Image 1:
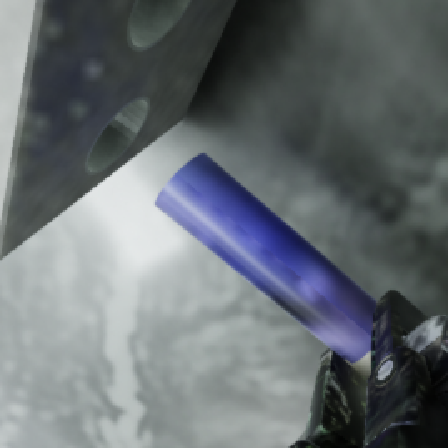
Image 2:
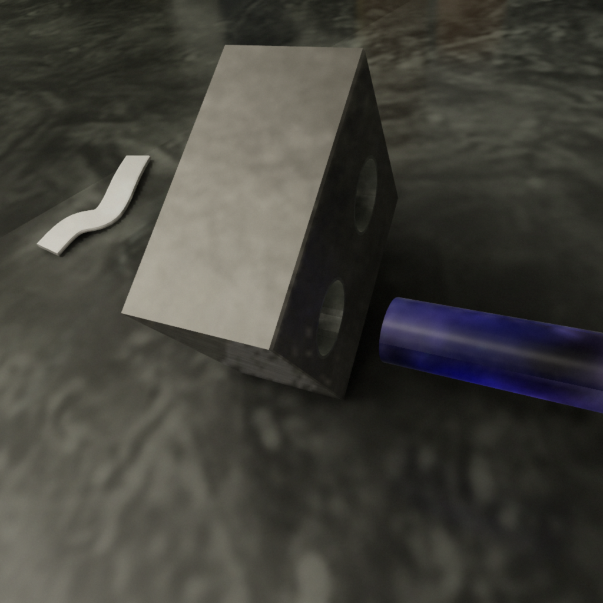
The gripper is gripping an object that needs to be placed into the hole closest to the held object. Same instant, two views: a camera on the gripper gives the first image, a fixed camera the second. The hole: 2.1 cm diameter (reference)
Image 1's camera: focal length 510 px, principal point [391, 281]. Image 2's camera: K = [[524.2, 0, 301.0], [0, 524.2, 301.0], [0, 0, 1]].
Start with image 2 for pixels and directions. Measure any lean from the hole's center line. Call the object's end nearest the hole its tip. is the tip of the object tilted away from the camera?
yes
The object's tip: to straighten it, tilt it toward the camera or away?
Toward, by 6°.
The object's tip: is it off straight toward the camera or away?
Away, by 6°.
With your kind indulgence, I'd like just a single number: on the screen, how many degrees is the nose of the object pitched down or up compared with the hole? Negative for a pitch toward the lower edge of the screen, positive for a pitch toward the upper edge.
-2°
